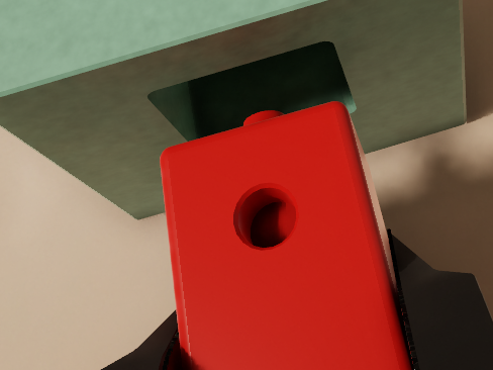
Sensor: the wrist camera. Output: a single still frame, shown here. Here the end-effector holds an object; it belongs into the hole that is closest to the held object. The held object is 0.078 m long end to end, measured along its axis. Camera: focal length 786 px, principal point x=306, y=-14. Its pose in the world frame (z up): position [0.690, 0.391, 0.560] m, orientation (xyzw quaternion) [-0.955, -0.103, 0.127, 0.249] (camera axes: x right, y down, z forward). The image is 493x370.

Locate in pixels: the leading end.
x=263, y=116

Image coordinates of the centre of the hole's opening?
x=260, y=103

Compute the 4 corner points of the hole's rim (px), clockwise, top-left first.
x=143, y=93, x=331, y=38, x=357, y=111, x=201, y=156

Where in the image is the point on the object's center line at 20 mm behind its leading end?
x=282, y=212

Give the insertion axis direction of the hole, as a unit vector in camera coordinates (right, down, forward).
[-0.22, -0.82, 0.53]

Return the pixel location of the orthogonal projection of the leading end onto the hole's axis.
x=264, y=121

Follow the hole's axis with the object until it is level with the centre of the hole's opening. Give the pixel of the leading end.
x=259, y=98

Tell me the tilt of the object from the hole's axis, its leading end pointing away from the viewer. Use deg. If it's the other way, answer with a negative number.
1

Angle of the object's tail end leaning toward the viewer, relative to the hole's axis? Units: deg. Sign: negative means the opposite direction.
1

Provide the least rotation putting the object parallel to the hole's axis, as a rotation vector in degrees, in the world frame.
[1, 1, 1]

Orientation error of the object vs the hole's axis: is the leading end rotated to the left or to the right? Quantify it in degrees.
1° right

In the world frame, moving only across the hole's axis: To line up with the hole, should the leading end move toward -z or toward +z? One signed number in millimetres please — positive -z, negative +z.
2.4

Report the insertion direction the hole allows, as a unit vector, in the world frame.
[-0.47, 0.88, 0.00]

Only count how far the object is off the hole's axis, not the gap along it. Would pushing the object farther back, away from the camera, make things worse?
No

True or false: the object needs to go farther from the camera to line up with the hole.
True

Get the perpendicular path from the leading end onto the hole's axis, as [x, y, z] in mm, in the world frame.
[-0.4, -0.2, -2.4]

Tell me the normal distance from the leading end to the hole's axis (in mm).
2.4
